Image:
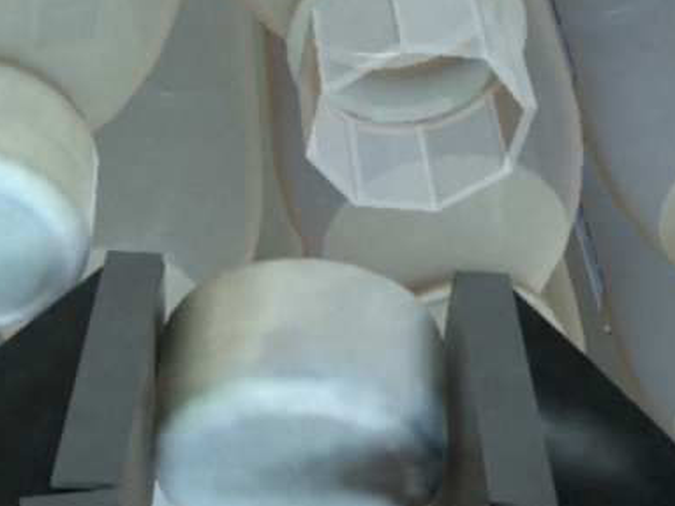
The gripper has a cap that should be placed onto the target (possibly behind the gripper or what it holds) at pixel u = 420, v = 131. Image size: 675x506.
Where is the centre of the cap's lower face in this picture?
[302, 349]
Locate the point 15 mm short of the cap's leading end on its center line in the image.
[298, 459]
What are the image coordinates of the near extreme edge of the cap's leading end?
[283, 255]
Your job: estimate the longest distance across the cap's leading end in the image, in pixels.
282 px
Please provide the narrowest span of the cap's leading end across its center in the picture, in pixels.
174 px
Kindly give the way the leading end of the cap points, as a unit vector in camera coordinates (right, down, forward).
[0.01, -0.76, 0.65]
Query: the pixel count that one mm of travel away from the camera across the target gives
6.4
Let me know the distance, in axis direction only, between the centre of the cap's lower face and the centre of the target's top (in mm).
18 mm
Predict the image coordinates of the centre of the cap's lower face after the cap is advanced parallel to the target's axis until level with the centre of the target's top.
[292, 237]
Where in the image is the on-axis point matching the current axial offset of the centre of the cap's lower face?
[442, 243]
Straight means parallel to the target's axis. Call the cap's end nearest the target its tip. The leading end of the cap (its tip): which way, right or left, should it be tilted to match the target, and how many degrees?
Left, 5.6°
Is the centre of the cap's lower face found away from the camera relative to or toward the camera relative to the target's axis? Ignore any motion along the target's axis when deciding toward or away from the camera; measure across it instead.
away
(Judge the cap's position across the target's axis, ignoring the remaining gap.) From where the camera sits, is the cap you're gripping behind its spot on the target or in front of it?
Behind
